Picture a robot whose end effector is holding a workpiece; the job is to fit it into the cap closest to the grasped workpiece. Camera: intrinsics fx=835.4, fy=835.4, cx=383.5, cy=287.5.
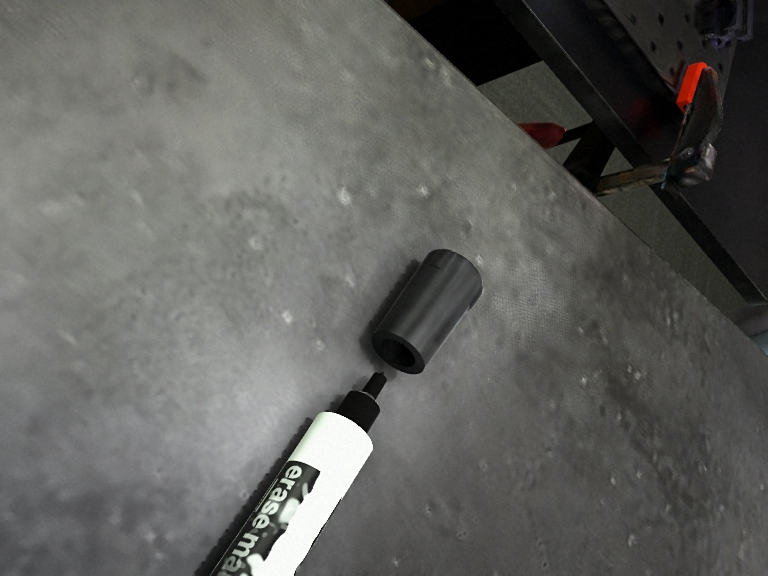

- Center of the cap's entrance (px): (397, 353)
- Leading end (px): (383, 371)
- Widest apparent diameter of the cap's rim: 41 px
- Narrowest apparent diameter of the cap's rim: 20 px
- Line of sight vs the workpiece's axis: 59°
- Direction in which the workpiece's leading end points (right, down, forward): [0.47, -0.67, 0.58]
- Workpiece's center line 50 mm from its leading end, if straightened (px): (271, 530)
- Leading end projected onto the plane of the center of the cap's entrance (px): (393, 358)
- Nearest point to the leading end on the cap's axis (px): (387, 367)
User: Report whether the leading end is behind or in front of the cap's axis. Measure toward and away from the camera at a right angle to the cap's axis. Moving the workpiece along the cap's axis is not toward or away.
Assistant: Behind
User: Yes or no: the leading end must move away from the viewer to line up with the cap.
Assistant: No
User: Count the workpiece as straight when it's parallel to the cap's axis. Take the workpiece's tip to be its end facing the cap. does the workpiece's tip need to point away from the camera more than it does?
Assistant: no
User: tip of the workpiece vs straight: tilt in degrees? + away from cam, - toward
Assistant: +4°
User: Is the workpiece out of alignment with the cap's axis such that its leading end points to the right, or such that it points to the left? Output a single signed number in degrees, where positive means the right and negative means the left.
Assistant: -2
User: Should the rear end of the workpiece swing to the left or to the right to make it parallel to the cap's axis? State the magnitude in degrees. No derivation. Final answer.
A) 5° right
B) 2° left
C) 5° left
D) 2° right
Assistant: B
